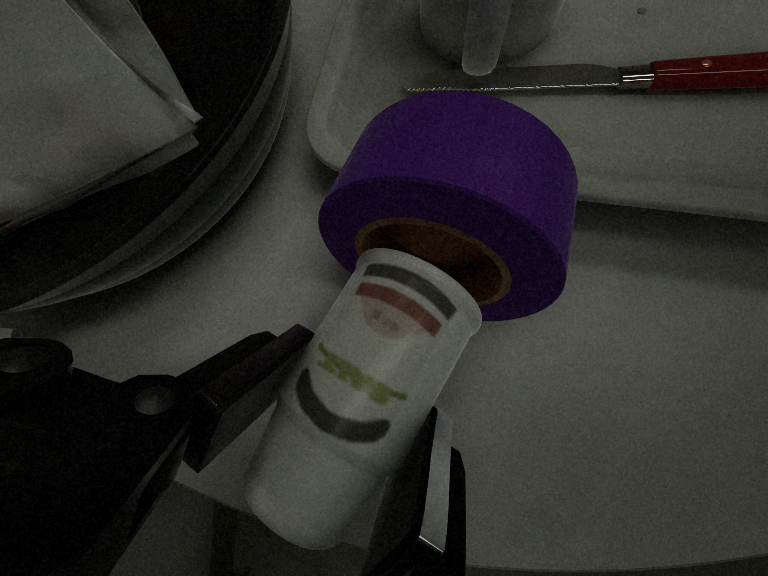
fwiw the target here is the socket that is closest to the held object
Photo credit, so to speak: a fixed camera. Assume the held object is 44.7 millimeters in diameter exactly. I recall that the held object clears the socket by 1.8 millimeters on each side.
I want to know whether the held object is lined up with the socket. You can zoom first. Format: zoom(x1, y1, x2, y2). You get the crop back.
zoom(190, 106, 660, 576)
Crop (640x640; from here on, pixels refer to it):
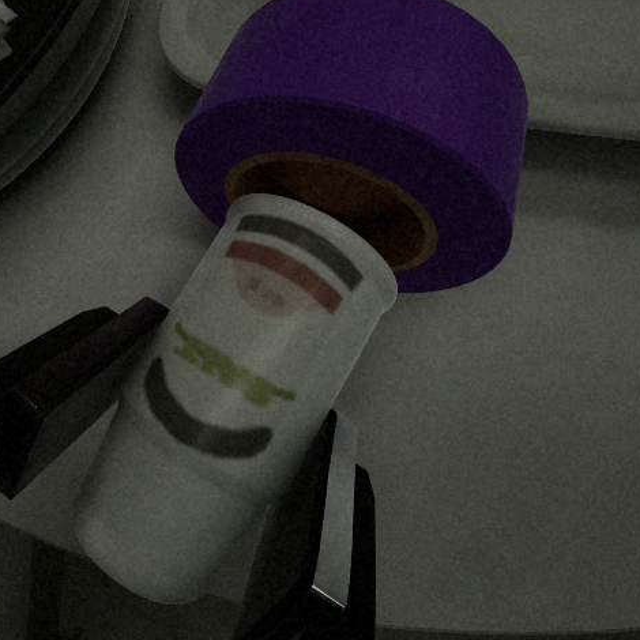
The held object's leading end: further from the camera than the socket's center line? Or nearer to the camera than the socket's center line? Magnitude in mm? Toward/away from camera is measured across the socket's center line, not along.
0 mm
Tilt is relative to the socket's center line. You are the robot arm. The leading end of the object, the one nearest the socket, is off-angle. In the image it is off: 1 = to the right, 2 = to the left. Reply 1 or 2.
1
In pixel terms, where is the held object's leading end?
[310, 252]
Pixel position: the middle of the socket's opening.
[323, 223]
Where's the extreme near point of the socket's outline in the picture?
[342, 169]
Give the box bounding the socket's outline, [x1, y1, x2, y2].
[234, 160, 425, 269]
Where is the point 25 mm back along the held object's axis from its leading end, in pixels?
[257, 342]
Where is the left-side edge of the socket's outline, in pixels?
[233, 194]
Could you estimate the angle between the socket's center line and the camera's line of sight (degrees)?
62
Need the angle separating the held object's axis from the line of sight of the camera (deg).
68
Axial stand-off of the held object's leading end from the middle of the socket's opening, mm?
8 mm
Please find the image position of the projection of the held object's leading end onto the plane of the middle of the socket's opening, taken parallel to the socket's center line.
[320, 223]
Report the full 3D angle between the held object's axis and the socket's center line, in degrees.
11
